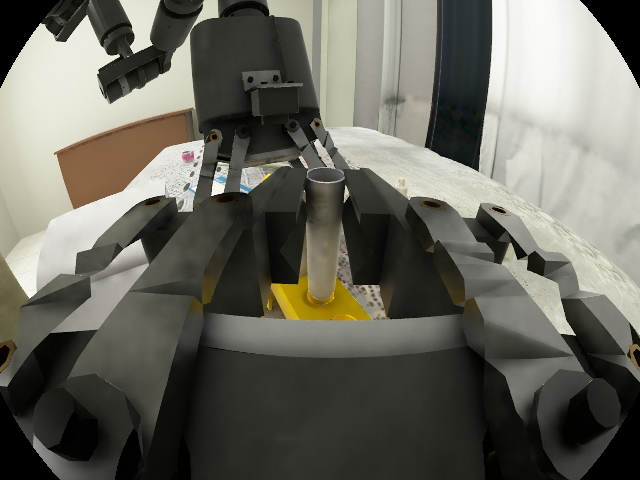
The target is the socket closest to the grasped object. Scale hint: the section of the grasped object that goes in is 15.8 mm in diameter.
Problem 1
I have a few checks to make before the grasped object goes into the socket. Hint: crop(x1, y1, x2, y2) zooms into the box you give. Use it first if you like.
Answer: crop(270, 190, 390, 310)
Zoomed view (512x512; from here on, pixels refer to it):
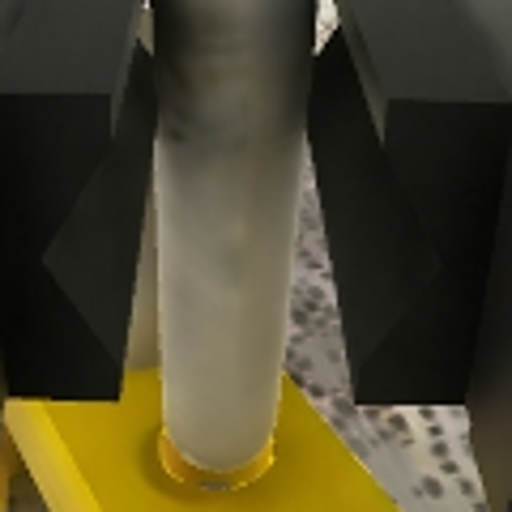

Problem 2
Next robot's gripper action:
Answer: Swing the grasped object's tail end 4.1 deg farther from the camera, pivoting on its bottom. Then push it straight in.
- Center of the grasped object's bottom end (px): (219,440)
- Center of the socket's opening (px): (216,445)
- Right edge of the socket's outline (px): (272,446)
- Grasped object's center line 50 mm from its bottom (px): (230,152)
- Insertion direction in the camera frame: [-0.02, 0.82, 0.57]
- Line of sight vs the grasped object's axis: 38.9 deg
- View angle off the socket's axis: 42.8 deg
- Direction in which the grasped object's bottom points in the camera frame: [-0.02, 0.78, 0.62]
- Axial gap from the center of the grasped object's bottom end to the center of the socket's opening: 1.4 mm
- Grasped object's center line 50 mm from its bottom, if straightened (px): (228,134)
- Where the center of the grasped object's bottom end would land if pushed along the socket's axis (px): (218,447)
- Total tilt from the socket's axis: 4.1 deg
